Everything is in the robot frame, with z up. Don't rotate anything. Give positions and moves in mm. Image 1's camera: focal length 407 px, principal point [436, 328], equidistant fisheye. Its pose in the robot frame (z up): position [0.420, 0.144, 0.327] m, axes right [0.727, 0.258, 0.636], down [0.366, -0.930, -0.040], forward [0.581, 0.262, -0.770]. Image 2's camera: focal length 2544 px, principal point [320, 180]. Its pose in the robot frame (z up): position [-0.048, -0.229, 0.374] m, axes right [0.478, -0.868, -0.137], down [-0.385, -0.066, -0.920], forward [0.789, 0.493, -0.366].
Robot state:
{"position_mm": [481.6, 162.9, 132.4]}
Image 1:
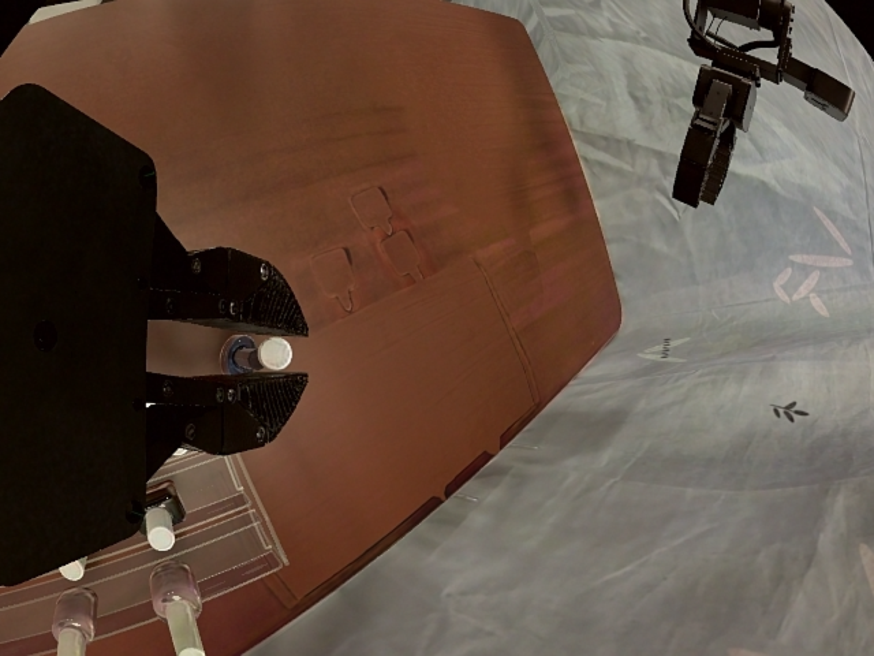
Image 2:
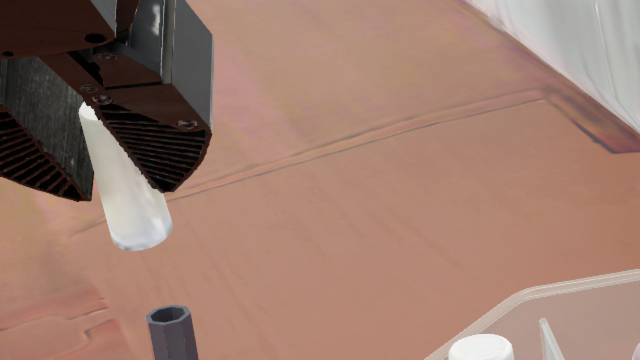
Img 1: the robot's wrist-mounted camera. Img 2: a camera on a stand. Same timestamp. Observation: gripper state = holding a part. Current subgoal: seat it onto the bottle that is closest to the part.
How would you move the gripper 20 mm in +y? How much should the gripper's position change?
[0.0, 20.0, 0.0]
